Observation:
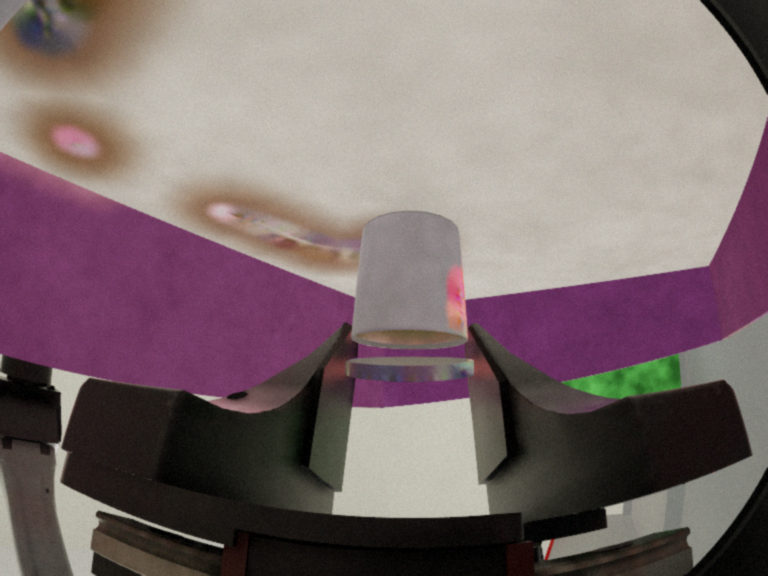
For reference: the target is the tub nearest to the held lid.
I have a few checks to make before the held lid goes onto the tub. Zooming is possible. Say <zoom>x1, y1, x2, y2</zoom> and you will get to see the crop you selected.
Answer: <zoom>300, 270, 500, 470</zoom>
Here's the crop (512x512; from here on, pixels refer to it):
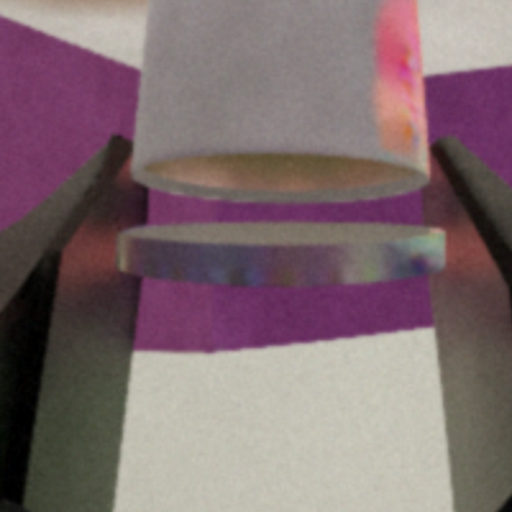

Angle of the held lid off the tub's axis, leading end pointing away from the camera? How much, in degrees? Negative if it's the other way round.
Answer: -10

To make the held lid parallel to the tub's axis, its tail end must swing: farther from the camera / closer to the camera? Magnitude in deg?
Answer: Closer, 10 deg

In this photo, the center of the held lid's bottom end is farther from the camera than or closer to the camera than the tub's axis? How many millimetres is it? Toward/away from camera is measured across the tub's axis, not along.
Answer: Unclear from this view: probably between 6.0 mm closer and 4.0 mm farther. A closer look or another angle would help.

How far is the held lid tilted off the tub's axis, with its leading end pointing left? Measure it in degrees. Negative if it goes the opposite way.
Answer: +1

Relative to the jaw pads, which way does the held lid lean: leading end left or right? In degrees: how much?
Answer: 0 deg

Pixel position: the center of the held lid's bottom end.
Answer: x=280, y=231

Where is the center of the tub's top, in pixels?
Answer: x=280, y=181

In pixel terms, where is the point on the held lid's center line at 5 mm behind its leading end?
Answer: x=280, y=266

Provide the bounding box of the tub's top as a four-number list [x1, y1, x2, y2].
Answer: [184, 164, 375, 196]

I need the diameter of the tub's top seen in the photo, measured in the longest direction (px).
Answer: 191 px

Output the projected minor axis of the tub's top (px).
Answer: 32 px

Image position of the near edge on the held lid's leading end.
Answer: x=280, y=245

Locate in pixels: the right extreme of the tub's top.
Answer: x=376, y=183

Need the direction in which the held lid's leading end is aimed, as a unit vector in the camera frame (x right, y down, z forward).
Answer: [0.00, -0.99, 0.13]

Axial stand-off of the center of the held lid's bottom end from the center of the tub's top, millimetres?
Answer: 7.4 mm

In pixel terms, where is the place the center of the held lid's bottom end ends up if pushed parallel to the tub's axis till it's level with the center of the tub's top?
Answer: x=281, y=181
